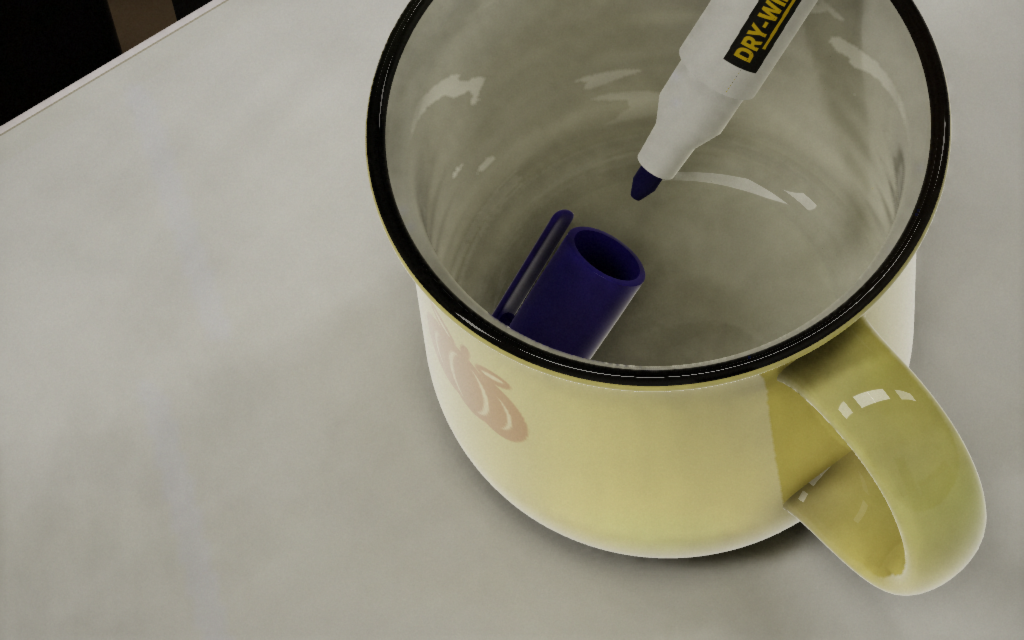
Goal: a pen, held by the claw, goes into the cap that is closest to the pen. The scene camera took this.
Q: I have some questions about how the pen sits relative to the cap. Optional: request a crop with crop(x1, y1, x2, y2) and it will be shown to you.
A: crop(470, 10, 770, 310)
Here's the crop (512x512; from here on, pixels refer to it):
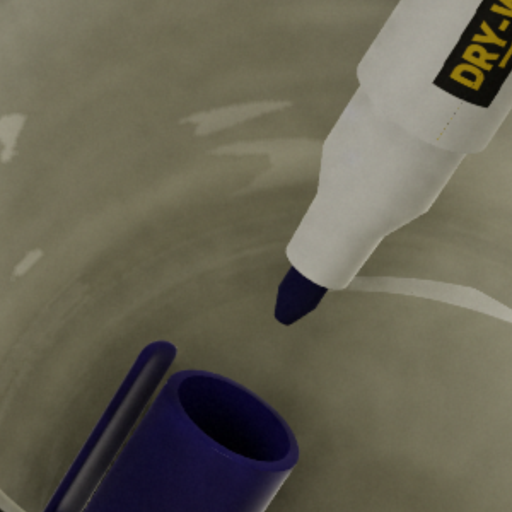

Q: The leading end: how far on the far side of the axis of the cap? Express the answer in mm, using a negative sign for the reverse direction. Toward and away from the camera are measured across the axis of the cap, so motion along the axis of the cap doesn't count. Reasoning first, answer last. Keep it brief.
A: Leading end at [280, 322], cap at [234, 418]
Gap along the axis ≈ 13.1 mm
Pushed straight in, it lands at [216, 419]
Its miss has a component of 9.8 px toward the camera
Scale that way ≈ 4.42 px/mm
Offset = 9.8 / 4.42 = 2.2 mm
Final answer: -2.2

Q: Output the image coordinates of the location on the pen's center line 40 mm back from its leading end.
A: [481, 14]

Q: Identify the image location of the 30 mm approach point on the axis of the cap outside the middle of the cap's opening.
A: [381, 195]

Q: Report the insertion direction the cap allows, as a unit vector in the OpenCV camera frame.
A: [-0.48, 0.74, 0.48]
